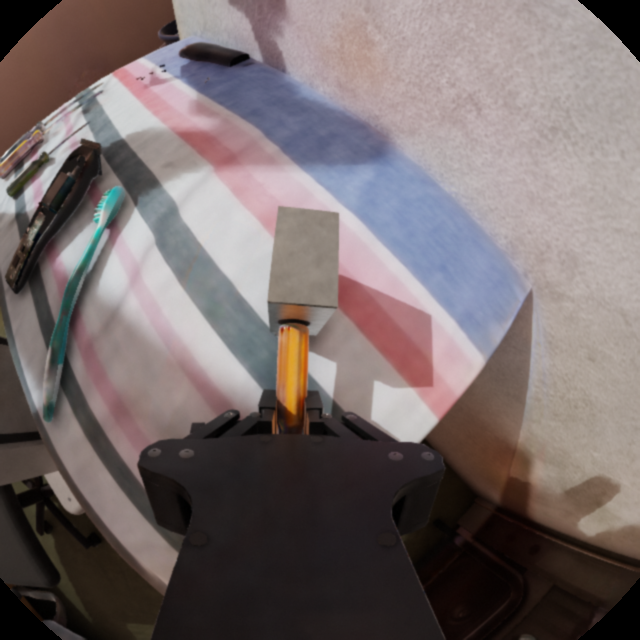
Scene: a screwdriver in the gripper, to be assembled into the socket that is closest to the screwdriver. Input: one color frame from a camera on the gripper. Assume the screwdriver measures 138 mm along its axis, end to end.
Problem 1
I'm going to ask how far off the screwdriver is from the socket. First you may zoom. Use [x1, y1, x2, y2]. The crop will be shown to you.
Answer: [200, 270, 370, 440]
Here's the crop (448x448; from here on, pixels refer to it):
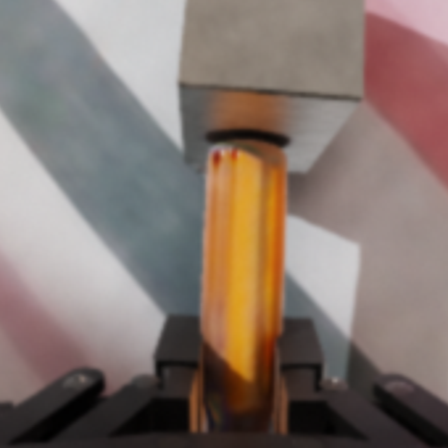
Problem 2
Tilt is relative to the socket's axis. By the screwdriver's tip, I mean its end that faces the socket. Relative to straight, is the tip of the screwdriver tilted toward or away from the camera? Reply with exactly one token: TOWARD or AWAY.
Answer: TOWARD
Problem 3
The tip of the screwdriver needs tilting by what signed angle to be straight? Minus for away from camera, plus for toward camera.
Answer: -4°
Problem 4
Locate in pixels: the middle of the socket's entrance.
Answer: [247, 139]
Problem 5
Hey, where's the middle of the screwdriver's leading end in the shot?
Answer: [248, 141]
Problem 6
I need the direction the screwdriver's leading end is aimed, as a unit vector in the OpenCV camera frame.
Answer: [0.03, -0.99, 0.17]
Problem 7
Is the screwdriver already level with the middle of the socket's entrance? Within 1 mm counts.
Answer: Yes
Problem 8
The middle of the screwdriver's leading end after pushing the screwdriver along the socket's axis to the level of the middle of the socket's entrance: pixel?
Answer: [248, 136]
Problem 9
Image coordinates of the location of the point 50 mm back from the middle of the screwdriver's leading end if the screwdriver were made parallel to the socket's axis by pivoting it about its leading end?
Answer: [234, 420]
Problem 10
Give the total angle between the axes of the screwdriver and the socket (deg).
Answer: 4°
